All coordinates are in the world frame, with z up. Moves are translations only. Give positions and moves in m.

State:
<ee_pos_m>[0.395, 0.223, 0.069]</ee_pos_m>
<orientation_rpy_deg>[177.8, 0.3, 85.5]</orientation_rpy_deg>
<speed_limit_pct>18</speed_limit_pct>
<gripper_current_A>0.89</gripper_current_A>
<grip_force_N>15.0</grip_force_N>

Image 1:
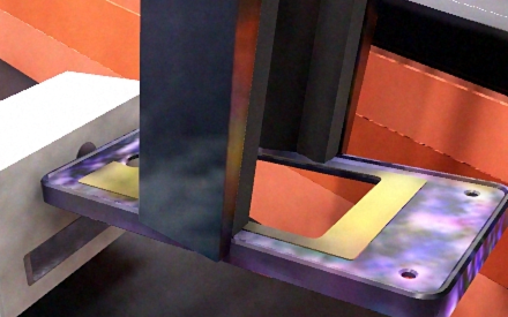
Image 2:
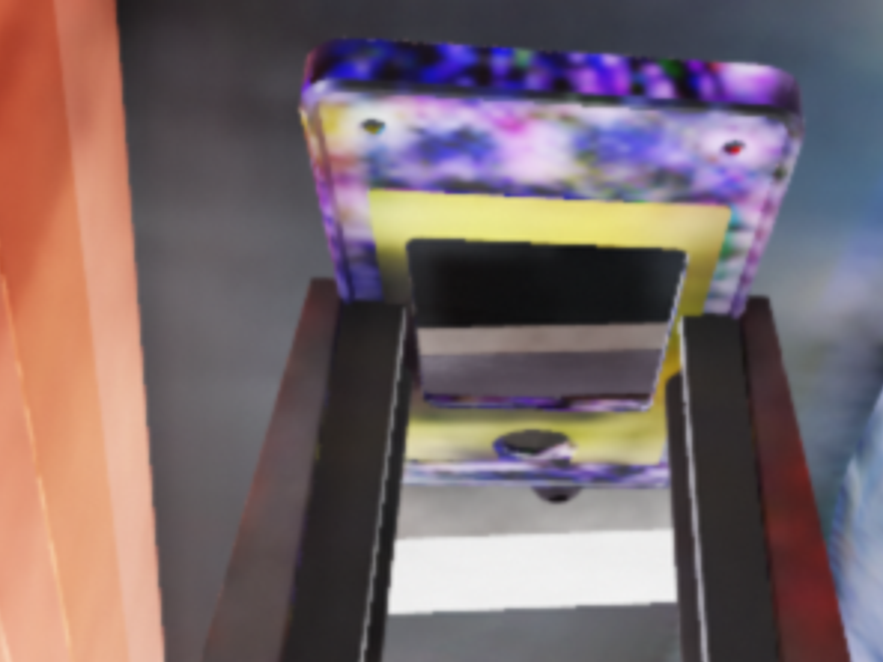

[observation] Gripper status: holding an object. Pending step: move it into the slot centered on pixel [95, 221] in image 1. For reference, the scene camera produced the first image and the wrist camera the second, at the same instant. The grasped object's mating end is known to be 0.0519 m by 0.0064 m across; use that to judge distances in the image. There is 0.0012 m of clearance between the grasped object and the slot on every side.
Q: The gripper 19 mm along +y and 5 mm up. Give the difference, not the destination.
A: [0.000, 0.019, 0.005]
